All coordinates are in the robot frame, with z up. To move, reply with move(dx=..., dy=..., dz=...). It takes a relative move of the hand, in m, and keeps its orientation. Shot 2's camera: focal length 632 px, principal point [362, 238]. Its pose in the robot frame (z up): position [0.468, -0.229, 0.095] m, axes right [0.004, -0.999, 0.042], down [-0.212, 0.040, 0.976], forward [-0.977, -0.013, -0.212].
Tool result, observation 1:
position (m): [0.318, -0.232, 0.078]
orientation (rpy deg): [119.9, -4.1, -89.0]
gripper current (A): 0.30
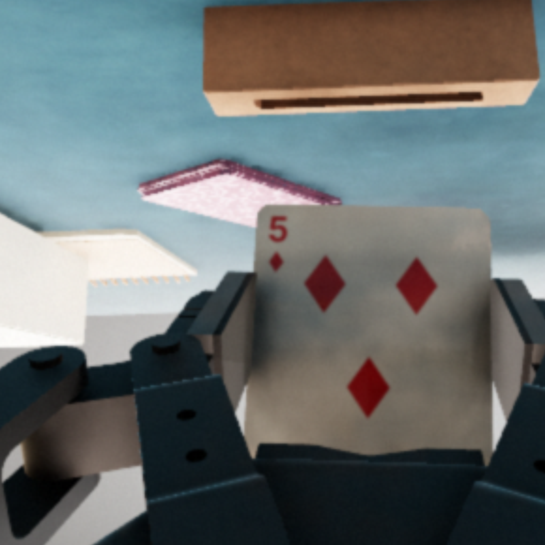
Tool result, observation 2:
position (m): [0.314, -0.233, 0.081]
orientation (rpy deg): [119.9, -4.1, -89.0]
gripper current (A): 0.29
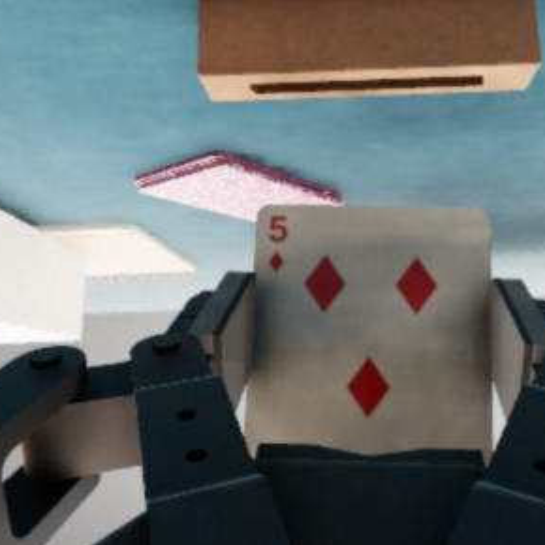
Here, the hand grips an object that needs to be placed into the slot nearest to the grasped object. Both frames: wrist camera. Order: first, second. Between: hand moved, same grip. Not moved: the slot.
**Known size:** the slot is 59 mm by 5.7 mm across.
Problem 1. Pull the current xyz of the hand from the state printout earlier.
[0.314, -0.233, 0.081]
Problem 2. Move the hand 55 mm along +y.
move(dx=0.000, dy=0.055, dz=0.000)
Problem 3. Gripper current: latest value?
0.29 A
